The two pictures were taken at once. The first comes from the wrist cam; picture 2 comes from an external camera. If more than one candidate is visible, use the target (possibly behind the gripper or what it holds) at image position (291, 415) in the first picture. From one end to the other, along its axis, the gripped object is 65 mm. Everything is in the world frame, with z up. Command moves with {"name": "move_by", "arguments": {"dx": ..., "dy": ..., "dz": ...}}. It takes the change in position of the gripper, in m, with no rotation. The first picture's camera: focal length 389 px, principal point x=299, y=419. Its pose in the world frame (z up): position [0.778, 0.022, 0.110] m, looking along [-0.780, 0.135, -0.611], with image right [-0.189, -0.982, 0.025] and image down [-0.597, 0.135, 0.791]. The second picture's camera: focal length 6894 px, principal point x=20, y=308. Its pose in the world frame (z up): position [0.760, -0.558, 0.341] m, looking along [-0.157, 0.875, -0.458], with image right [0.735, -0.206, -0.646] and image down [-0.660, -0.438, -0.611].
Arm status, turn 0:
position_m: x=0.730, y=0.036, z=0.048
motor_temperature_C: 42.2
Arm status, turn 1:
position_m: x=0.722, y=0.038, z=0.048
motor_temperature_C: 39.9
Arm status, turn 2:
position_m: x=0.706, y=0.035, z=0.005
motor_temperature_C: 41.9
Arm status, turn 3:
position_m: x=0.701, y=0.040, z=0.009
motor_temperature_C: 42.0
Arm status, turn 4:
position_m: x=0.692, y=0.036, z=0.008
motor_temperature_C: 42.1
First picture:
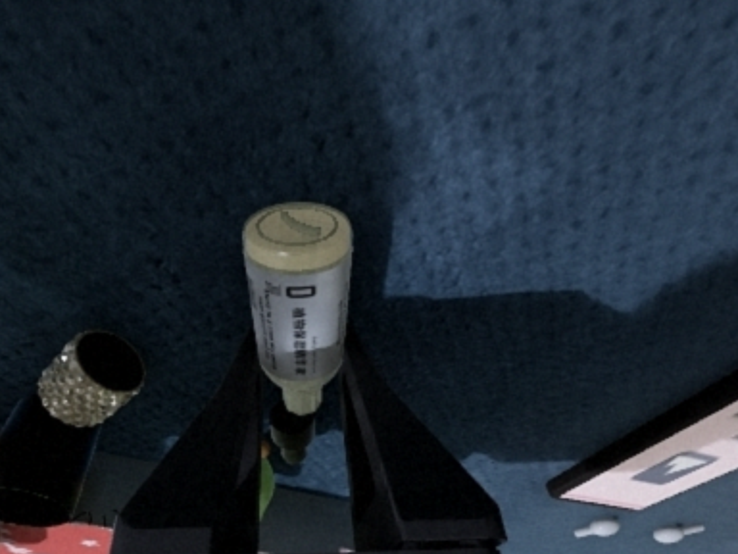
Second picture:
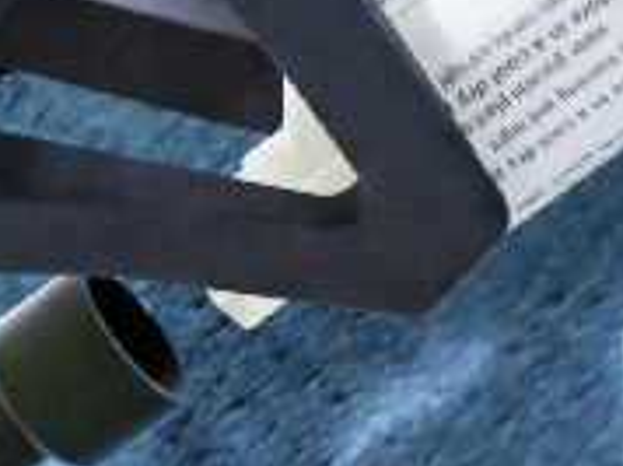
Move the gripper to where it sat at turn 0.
{"name": "move_by", "arguments": {"dx": 0.038, "dy": 0.000, "dz": 0.040}}
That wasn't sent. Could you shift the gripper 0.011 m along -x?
{"name": "move_by", "arguments": {"dx": -0.011, "dy": 0.000, "dz": 0.000}}
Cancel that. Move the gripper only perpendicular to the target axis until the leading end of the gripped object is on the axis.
{"name": "move_by", "arguments": {"dx": 0.001, "dy": 0.004, "dz": -0.002}}
